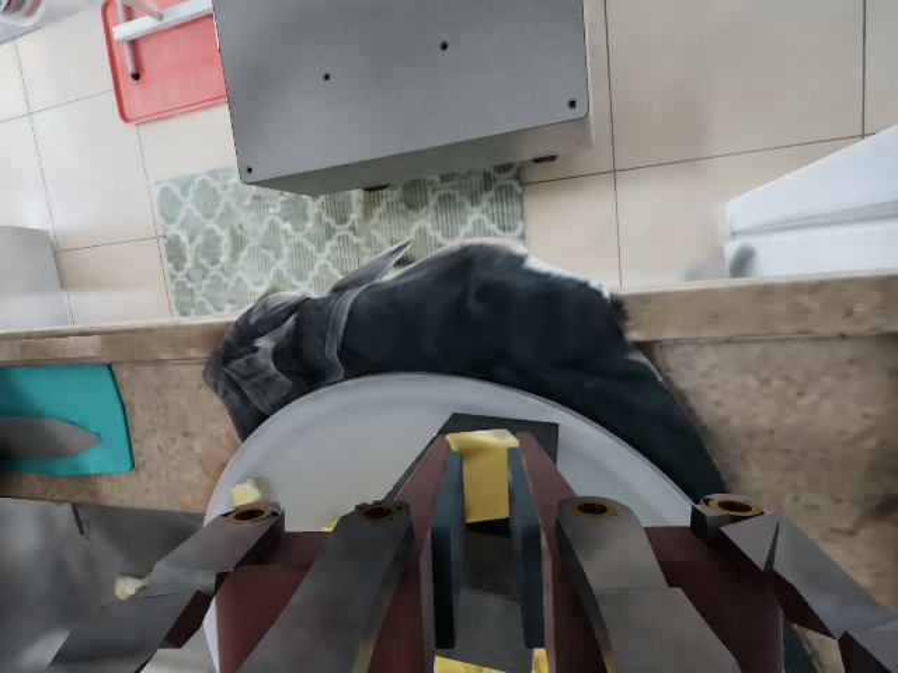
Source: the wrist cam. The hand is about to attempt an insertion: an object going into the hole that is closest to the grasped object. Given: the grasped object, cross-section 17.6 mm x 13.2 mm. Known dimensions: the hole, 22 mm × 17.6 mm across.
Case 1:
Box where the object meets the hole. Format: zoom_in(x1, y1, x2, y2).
zoom_in(350, 420, 580, 650)
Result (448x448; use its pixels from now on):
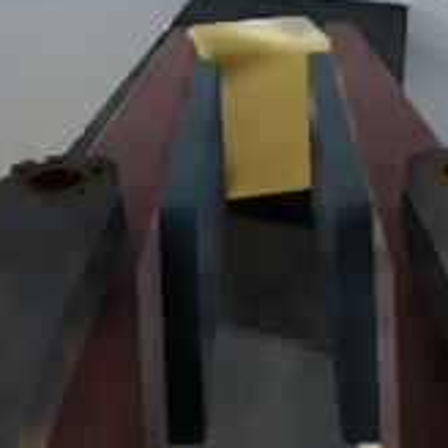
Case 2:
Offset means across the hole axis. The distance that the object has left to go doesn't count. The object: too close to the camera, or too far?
Too close
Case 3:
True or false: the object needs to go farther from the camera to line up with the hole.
True
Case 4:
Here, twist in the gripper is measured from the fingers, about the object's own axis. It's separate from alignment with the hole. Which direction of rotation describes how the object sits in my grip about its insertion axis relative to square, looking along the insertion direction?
Counterclockwise
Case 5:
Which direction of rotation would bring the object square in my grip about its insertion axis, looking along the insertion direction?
Clockwise
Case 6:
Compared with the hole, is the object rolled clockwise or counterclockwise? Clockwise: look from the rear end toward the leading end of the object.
Counterclockwise
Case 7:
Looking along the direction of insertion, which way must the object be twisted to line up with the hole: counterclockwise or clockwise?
clockwise
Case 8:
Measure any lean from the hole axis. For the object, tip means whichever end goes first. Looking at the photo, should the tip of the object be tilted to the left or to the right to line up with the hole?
To the left.
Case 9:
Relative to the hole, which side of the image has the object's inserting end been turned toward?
Right
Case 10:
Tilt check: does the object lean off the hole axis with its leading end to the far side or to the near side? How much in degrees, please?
Near side, 1°
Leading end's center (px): (261, 171)
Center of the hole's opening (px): (261, 186)
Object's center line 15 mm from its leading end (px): (260, 66)
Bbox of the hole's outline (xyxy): [174, 147, 342, 231]
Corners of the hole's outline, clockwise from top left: (205, 147), (342, 167), (328, 231), (174, 206)
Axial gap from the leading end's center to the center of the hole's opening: 8 mm
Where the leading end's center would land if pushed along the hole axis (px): (259, 228)
